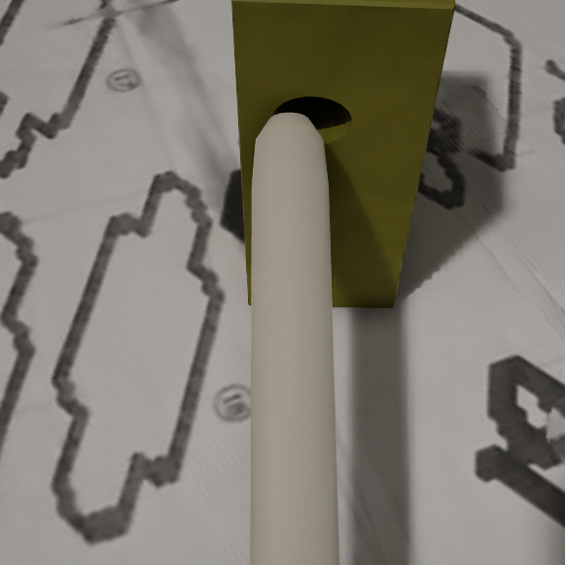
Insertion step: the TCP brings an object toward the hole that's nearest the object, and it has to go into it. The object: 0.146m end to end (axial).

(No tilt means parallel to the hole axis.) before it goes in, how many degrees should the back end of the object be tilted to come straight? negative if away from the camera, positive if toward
+9.2°

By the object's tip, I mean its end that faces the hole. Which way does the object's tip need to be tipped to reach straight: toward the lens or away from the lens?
Away from the lens, by 9.2°.

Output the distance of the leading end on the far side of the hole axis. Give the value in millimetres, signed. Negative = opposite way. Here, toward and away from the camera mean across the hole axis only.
-2

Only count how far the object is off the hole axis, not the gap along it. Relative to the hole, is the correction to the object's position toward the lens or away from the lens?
Away from the lens

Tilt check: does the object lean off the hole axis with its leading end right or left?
Left

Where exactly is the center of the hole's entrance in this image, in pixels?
(311, 121)

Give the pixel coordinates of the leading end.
(289, 121)

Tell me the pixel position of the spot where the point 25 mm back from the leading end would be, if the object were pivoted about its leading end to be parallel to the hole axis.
(286, 240)

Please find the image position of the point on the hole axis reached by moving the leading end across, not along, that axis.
(311, 129)

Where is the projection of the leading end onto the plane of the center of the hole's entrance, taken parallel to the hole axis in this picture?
(289, 113)
